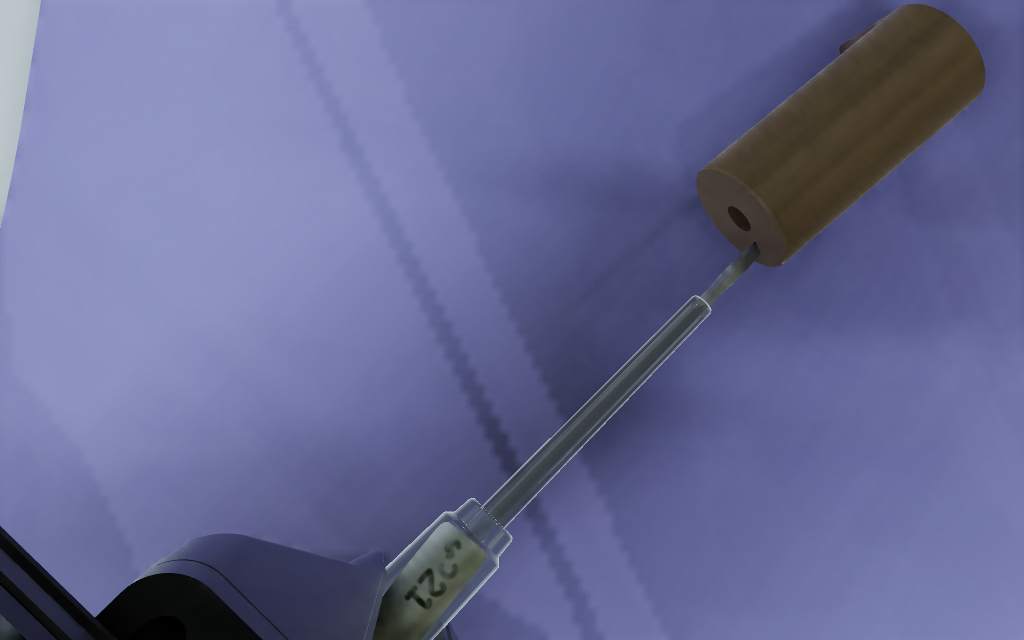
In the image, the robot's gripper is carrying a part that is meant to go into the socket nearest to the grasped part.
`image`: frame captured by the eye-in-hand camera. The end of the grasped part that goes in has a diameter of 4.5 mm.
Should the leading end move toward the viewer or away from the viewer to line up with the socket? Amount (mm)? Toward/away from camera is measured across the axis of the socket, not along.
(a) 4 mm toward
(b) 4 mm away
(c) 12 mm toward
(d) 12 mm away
b
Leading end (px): (757, 247)
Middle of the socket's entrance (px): (739, 218)
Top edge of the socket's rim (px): (728, 206)
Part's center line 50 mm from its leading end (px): (560, 448)
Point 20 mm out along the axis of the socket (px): (657, 287)
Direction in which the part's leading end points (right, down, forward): [0.71, -0.69, 0.16]
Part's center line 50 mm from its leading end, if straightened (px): (542, 429)
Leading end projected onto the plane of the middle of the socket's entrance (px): (768, 238)
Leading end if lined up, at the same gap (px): (728, 227)
